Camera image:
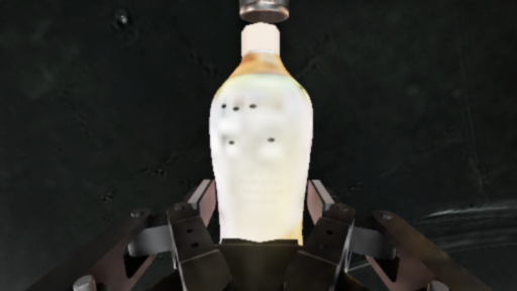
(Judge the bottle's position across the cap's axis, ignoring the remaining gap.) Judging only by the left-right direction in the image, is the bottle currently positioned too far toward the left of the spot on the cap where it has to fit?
Yes

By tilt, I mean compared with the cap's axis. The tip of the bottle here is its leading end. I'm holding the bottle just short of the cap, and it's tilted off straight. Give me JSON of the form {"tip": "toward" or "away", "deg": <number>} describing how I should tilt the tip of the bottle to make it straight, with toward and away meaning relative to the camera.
{"tip": "toward", "deg": 14.2}
